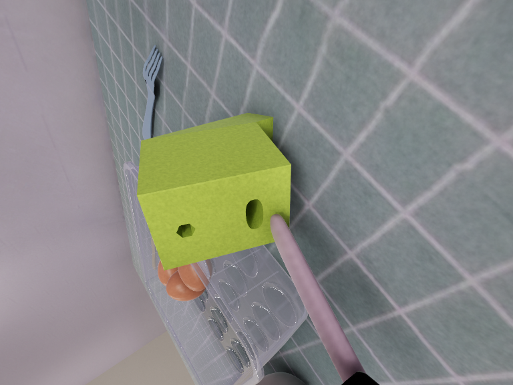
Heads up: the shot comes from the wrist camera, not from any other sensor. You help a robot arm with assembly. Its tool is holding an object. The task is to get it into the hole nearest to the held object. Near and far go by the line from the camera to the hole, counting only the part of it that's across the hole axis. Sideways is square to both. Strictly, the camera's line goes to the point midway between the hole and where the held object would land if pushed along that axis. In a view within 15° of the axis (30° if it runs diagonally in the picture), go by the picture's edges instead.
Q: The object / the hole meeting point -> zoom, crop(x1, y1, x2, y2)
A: crop(200, 170, 370, 340)
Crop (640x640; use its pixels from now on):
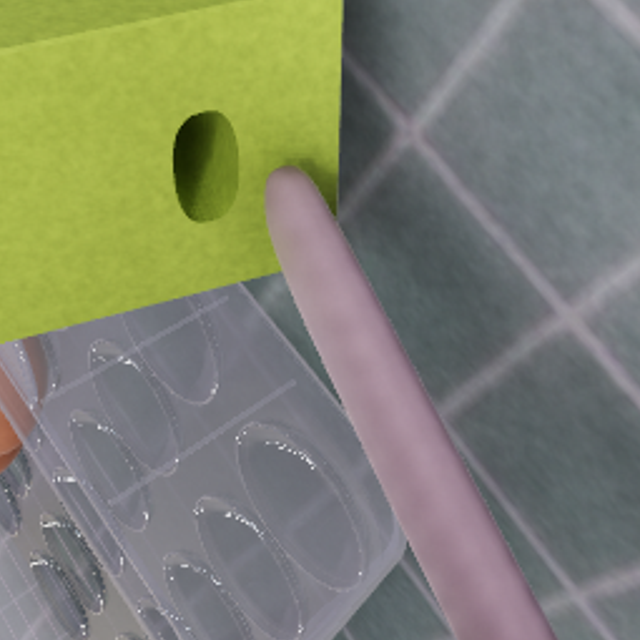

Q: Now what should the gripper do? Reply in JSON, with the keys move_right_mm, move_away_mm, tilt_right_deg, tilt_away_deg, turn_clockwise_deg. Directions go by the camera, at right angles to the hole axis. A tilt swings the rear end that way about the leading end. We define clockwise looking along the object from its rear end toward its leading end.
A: {"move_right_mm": -7.4, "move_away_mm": -6.1, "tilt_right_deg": 1, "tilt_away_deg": -3, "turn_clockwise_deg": 0}
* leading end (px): [277, 182]
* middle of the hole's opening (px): [206, 168]
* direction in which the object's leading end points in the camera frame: [-0.29, -0.60, 0.75]
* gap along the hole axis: 2.0 mm
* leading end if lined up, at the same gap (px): [211, 178]
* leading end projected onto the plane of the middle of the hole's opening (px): [272, 173]
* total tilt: 4°
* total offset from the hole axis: 9.6 mm
